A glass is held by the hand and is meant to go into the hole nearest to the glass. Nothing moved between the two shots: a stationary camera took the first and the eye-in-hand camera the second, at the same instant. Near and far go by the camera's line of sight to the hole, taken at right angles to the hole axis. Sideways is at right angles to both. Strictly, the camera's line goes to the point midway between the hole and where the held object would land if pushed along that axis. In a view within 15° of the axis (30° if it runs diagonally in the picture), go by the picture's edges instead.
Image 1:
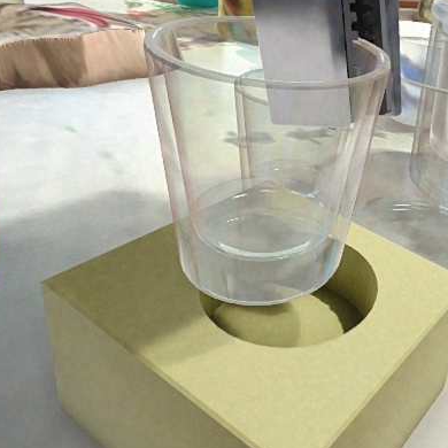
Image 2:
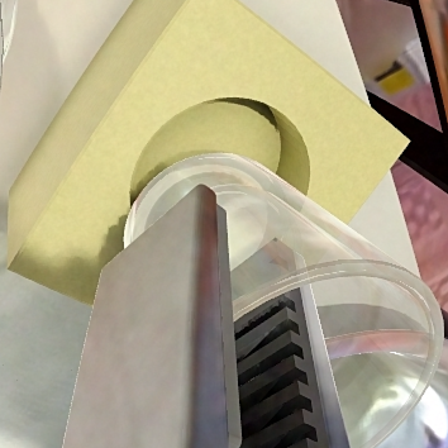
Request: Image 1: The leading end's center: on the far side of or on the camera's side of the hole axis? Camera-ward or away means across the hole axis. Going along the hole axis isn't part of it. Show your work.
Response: Image 1: leading end at (264, 255), hole at (292, 281)
Image 2: leading end at (207, 229), hole at (223, 189)
Let g be the gap along the axis, d the offset away from image 1's camera, and s the offset to the right in image 1
s ≈ -7.2 mm
In image 1 it looks 6.1 mm out along the axis: 0.77 g + 0.64 d + 0.02 s = 6.1
In image 2 it looks -8.3 mm across the axis (right is positive): -0.88 d + 0.47 s = -8.3
Solving: g = 3.5 mm, d = 5.6 mm
Answer: far side
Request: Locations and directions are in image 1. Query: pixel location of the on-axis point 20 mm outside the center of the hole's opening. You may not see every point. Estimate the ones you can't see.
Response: (298, 212)
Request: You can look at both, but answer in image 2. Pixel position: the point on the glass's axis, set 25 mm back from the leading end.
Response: (245, 292)
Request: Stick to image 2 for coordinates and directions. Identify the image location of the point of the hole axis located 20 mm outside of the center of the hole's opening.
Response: (255, 231)
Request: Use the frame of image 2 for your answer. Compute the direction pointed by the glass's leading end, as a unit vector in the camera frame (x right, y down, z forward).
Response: [-0.35, -0.39, 0.85]
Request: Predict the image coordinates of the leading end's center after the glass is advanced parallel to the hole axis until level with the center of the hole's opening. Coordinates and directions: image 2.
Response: (202, 222)
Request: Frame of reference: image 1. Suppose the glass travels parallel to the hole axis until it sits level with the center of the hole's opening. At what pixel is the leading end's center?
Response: (263, 266)
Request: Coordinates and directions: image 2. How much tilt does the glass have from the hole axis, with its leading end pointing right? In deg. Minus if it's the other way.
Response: 0
